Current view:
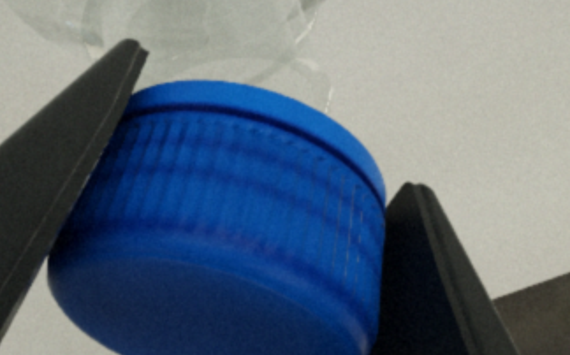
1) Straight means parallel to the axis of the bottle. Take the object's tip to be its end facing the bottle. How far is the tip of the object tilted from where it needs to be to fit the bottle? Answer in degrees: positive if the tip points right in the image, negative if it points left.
+23°
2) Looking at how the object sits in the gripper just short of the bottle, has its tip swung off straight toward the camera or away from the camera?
Its tip has swung 4° away from the camera.
